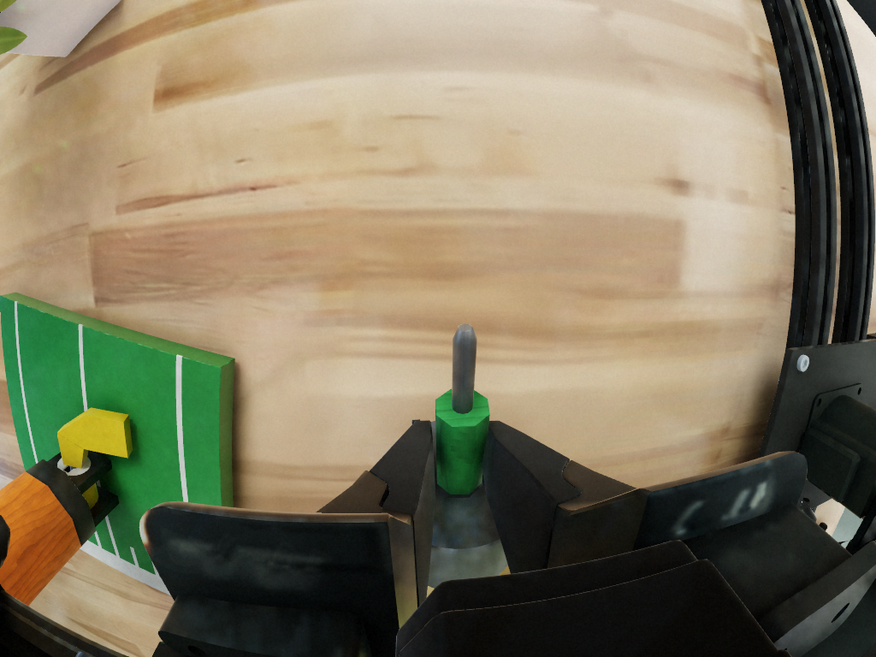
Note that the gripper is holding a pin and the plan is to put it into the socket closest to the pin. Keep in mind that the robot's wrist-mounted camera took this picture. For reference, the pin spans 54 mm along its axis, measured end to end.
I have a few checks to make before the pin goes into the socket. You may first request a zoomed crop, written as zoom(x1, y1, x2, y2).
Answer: zoom(380, 360, 560, 540)
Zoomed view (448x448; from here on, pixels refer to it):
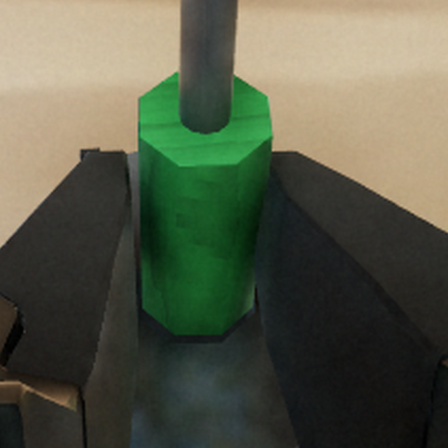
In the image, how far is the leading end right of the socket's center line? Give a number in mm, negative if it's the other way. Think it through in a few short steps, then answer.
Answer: Leading end at (196, 290), socket at (194, 291)
Gap along the axis ≈ 0.6 mm
Pushed straight in, it lands at (196, 293)
Its miss has a component of 2.7 px right
Scale that way ≈ 8.33 px/mm
Offset = 2.7 / 8.33 = 0.3 mm
Final answer: 0.3
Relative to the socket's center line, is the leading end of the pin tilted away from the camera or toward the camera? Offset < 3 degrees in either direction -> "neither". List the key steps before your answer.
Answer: If it were straight, the pin would be seen about 32° from end-on
It's seen about 34° from end-on
Its tail end leans 34 - 32 = 2° away from the camera, so its leading end points toward the camera
Final answer: neither
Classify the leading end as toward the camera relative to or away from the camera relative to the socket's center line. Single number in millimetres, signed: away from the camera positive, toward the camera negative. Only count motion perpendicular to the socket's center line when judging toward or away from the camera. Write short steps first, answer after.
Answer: Leading end at (196, 290), socket at (194, 291)
Gap along the axis ≈ 0.6 mm
Pushed straight in, it lands at (196, 293)
Its miss has a component of 1.6 px toward the camera
Scale that way ≈ 6.95 px/mm
Offset = 1.6 / 6.95 = 0.2 mm
Final answer: -0.2
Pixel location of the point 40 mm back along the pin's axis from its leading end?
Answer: (207, 44)
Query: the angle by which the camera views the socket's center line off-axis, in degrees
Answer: 32 degrees
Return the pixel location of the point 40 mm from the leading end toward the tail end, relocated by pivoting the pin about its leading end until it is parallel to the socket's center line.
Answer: (209, 53)
